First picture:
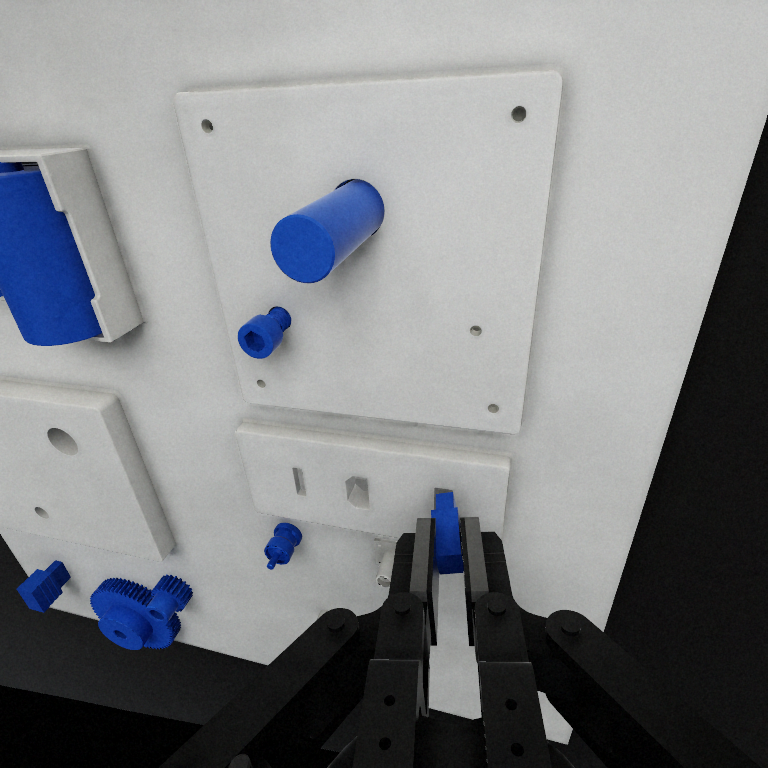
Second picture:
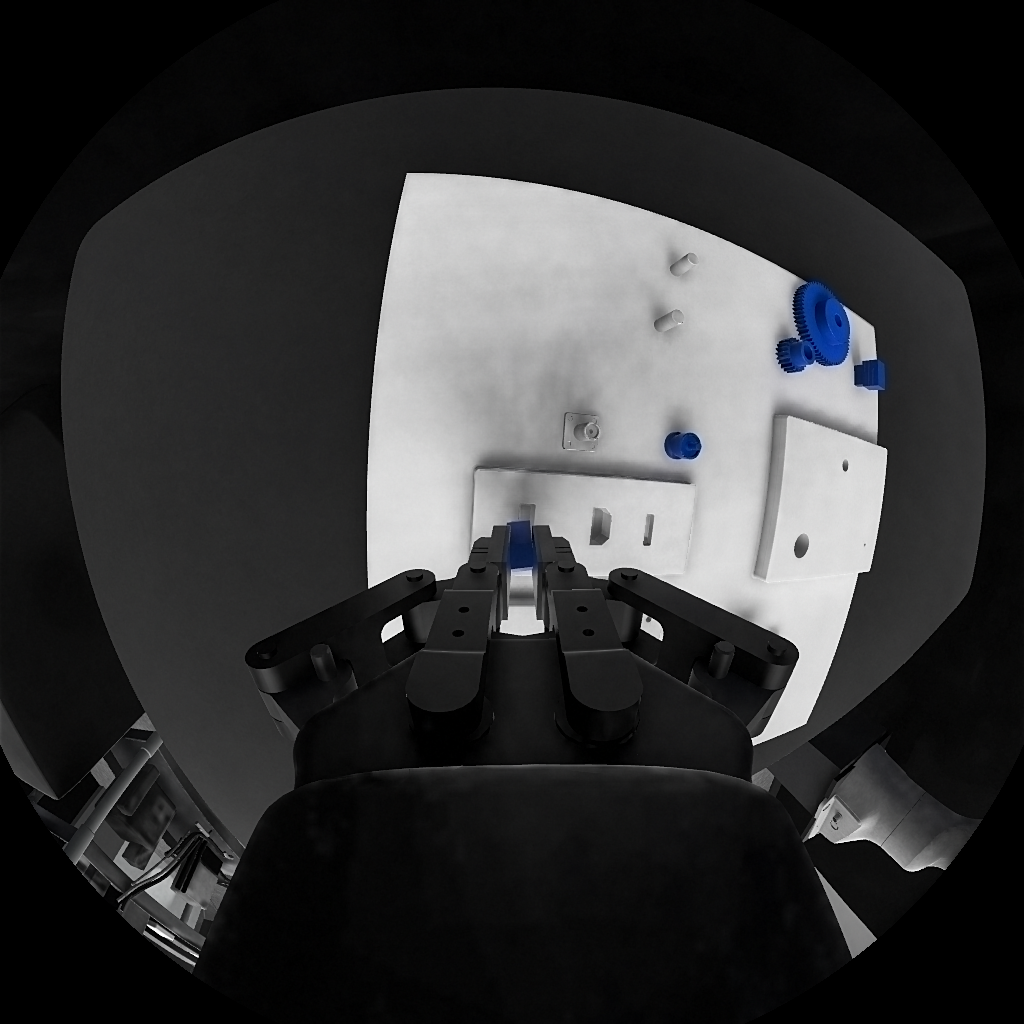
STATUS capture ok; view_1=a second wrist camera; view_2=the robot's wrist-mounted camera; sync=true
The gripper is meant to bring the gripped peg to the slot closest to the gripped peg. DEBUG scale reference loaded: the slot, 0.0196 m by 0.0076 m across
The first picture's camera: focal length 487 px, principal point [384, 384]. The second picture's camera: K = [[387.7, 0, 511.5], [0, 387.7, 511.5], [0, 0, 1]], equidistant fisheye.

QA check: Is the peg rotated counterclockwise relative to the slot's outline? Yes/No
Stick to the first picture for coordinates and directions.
Yes

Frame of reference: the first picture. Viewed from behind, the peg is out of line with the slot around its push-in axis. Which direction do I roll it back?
Clockwise

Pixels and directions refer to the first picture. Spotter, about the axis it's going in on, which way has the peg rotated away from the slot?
Counterclockwise

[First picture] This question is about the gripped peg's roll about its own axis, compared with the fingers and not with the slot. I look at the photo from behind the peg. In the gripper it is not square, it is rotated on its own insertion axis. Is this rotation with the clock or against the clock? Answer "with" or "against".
against

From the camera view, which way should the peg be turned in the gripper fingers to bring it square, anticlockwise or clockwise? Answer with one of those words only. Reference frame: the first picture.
clockwise

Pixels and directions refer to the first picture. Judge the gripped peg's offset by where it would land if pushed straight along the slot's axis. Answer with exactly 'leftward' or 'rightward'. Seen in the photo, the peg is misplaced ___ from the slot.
rightward

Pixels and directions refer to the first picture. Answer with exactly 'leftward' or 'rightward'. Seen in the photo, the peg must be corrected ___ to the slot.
leftward

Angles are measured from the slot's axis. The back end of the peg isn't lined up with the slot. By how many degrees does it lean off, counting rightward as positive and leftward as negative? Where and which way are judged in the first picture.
+10°

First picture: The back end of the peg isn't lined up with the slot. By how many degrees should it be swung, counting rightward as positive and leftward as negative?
-10°

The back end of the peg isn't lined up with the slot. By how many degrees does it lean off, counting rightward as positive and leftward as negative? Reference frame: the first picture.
+10°

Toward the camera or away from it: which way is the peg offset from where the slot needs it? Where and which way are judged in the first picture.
Toward
